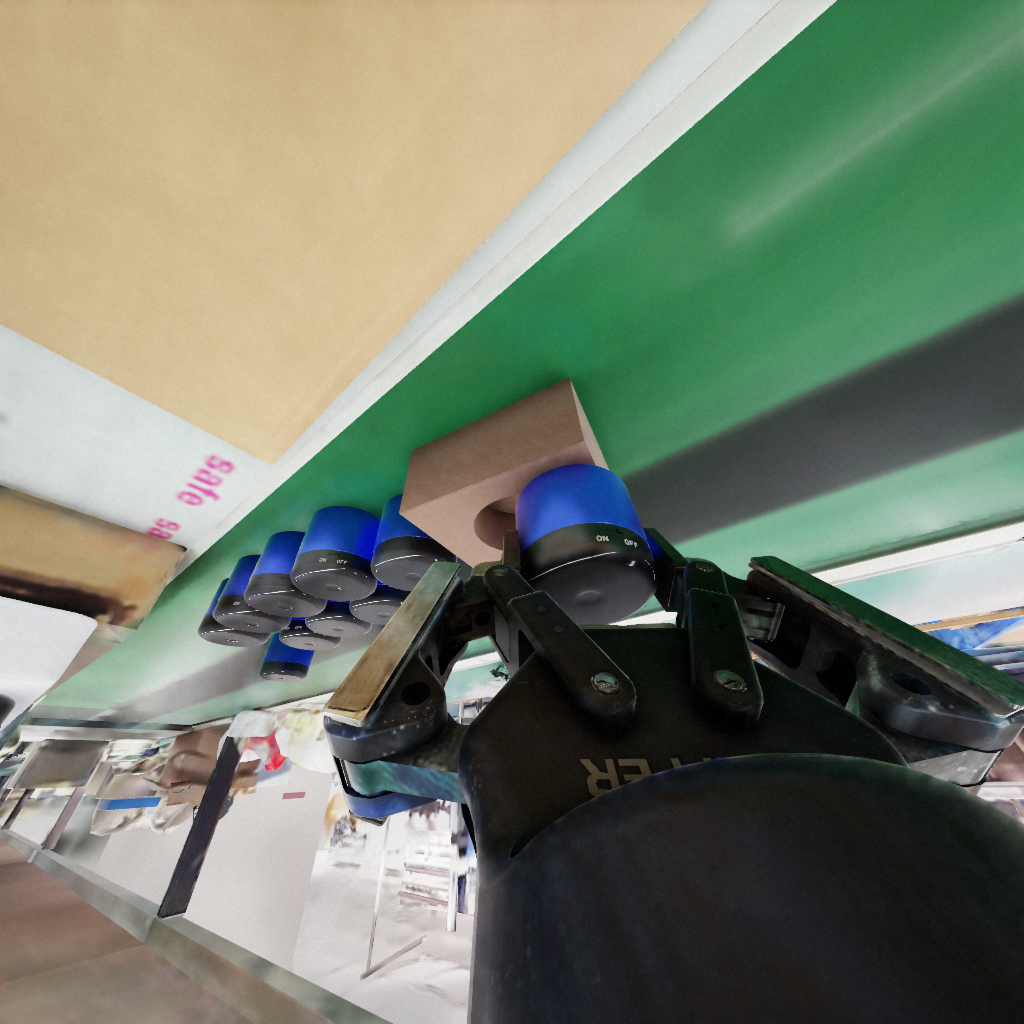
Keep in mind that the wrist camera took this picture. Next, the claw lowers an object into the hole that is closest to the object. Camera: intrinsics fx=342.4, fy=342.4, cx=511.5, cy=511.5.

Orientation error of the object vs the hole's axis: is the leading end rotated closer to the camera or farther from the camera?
Farther

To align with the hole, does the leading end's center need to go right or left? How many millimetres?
Left, 27 mm

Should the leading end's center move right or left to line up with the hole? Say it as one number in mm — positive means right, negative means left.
-27

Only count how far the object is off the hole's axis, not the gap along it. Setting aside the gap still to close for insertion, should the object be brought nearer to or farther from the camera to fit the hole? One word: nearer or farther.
farther

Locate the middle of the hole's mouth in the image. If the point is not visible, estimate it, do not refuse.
(524, 526)

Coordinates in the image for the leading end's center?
(571, 508)

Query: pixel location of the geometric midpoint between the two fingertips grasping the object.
(575, 543)

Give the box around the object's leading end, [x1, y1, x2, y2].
[515, 462, 629, 545]

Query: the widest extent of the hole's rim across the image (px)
102 px

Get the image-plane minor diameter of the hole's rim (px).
58 px

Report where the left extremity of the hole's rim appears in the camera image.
(474, 532)

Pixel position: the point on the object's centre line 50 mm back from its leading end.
(587, 590)

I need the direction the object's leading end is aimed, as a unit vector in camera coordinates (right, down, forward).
[-0.01, -0.69, 0.72]

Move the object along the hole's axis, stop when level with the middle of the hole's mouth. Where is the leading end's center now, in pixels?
(570, 500)

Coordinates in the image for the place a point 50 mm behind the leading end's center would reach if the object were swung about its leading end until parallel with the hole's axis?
(587, 599)

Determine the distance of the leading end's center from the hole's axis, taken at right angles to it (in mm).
34 mm
